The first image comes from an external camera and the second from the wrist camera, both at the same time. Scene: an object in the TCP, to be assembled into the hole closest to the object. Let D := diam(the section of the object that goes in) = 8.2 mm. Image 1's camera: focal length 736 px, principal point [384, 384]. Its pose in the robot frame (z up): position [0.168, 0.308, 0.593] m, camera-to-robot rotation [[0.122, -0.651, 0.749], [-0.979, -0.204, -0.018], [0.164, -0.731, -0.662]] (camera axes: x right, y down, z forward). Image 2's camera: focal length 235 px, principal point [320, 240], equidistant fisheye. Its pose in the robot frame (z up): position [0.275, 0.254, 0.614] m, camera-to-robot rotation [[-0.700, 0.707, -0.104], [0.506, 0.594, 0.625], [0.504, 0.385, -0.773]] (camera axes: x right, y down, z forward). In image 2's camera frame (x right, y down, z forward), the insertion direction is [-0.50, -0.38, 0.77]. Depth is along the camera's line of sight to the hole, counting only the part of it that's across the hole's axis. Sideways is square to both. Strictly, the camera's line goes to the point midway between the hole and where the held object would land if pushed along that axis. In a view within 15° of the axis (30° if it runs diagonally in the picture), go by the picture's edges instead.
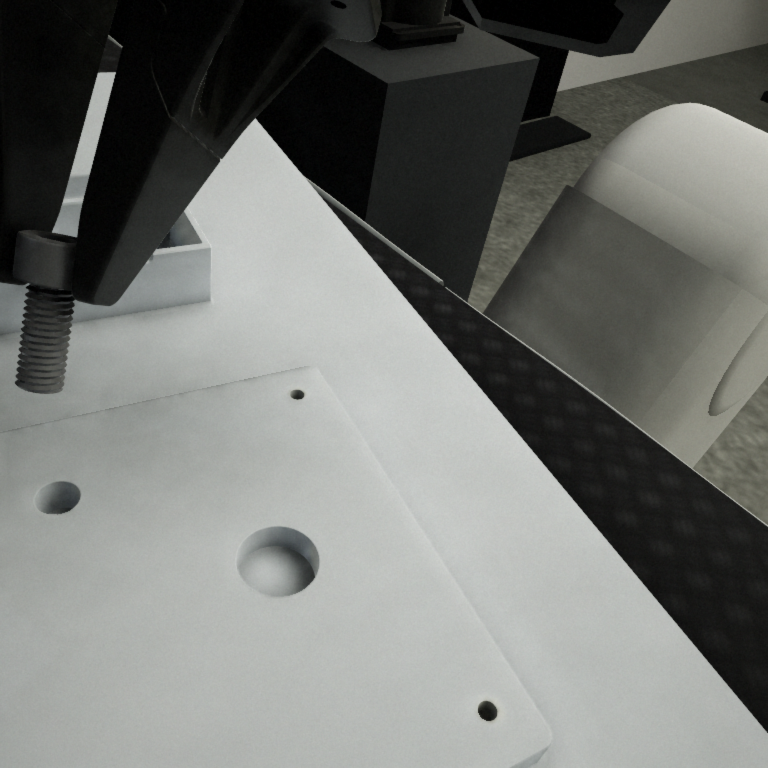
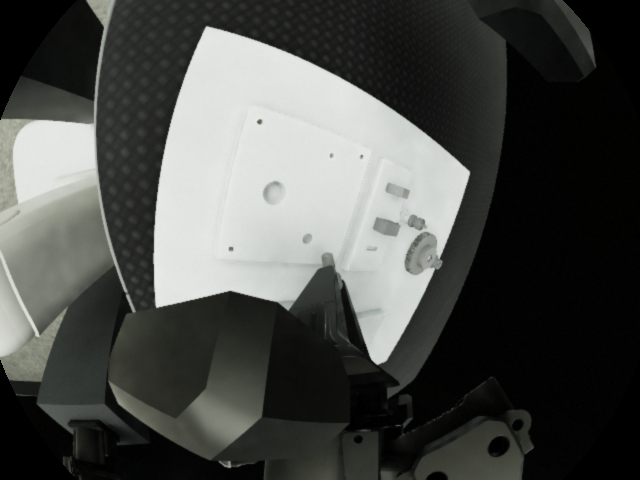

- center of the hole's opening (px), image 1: [57, 497]
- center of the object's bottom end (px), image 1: [39, 387]
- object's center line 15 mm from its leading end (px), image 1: [49, 308]
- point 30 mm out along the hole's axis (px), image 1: [36, 396]
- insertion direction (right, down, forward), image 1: [-0.16, 0.73, 0.66]
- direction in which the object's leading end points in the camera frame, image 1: [-0.23, 0.94, 0.24]
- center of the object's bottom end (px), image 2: [327, 256]
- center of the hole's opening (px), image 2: [307, 238]
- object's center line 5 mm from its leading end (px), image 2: [328, 261]
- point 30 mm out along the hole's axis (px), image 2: [326, 254]
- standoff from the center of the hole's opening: 31.7 mm
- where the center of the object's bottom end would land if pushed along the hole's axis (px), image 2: [306, 239]
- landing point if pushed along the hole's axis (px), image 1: [60, 494]
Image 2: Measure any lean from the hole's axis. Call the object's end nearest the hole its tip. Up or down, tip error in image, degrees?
Up 27.3°
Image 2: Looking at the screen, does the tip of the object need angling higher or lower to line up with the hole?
Lower
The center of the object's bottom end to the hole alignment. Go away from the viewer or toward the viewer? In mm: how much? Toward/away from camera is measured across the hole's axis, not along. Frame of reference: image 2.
away, 0.5 mm
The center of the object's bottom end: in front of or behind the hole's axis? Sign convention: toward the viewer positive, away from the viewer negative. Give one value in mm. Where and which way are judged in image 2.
0.5
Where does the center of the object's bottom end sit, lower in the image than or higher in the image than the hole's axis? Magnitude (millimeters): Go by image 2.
lower, 0.7 mm
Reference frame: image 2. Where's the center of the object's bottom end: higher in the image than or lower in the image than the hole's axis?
lower
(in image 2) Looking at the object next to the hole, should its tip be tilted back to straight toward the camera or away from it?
Its tip should be tilted back toward the camera.
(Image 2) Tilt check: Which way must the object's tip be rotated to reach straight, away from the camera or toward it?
The tip must be rotated 5.2° toward the camera.
